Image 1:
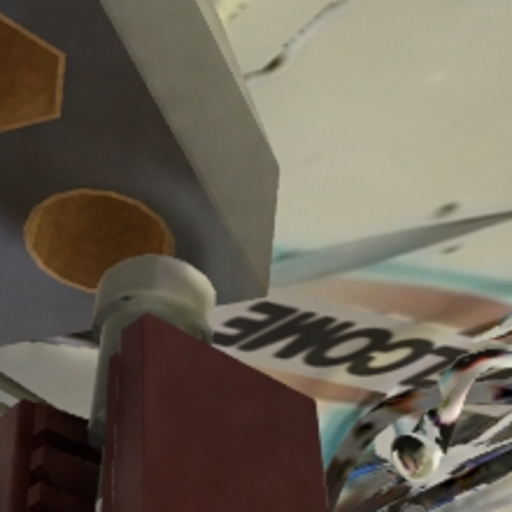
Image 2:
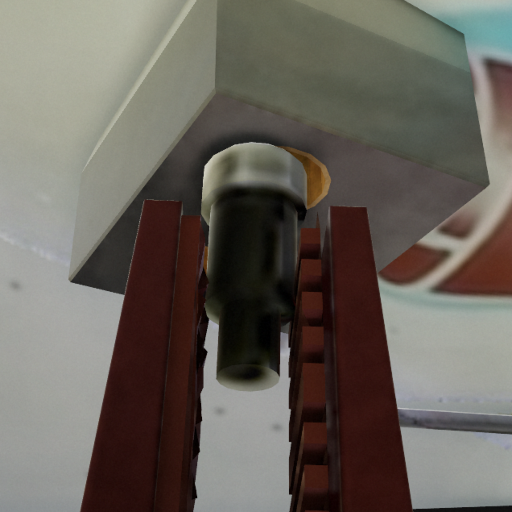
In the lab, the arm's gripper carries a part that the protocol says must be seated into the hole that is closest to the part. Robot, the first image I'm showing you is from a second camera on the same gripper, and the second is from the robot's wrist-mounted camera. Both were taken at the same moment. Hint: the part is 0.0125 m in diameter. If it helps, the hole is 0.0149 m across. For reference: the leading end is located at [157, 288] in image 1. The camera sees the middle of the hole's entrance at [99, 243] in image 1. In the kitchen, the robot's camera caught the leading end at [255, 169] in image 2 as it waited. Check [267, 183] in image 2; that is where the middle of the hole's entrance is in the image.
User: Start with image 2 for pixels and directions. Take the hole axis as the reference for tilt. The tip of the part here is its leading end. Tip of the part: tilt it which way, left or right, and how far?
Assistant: 2° to the left

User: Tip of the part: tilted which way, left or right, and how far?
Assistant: 2° to the right

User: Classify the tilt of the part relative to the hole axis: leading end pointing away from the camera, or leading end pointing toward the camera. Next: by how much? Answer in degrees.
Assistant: away, 1 degree

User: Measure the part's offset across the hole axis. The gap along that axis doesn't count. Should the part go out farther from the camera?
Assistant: Yes

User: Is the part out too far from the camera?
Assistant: No
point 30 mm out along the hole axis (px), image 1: [50, 479]
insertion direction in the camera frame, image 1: [0.14, -0.71, 0.69]
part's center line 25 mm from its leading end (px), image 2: [248, 353]
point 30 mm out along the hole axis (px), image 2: [270, 400]
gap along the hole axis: 0.0029 m
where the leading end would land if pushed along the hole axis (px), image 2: [255, 151]
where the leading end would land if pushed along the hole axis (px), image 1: [160, 268]
